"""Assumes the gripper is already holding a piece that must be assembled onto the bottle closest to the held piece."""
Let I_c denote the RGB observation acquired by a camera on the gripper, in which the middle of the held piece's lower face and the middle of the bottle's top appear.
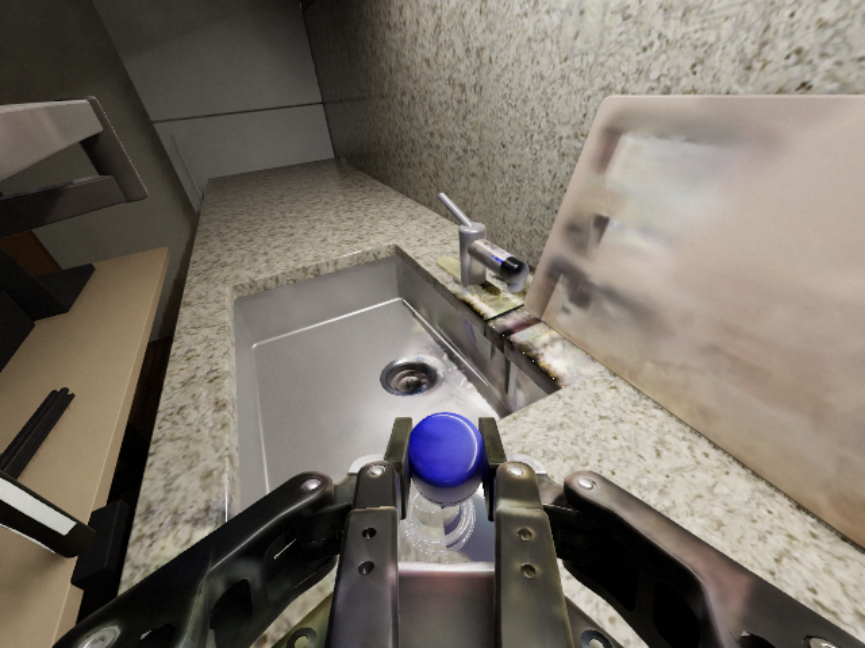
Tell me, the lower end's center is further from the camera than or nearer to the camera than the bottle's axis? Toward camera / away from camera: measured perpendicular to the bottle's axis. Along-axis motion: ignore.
further

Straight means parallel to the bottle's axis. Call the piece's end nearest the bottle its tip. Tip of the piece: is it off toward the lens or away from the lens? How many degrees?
Away from the lens, 10°

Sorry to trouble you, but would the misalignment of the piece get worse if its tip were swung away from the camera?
Yes
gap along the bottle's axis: 8.7 mm
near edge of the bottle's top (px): [436, 515]
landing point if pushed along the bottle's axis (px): [447, 479]

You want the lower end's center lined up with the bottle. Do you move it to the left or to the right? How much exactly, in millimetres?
left, 6.5 mm

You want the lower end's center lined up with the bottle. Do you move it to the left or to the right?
left
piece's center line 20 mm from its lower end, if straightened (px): [444, 439]
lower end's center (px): [446, 468]
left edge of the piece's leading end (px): [411, 473]
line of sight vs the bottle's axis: 29°
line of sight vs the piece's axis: 21°
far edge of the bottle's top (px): [431, 459]
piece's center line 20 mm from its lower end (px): [445, 447]
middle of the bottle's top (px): [433, 485]
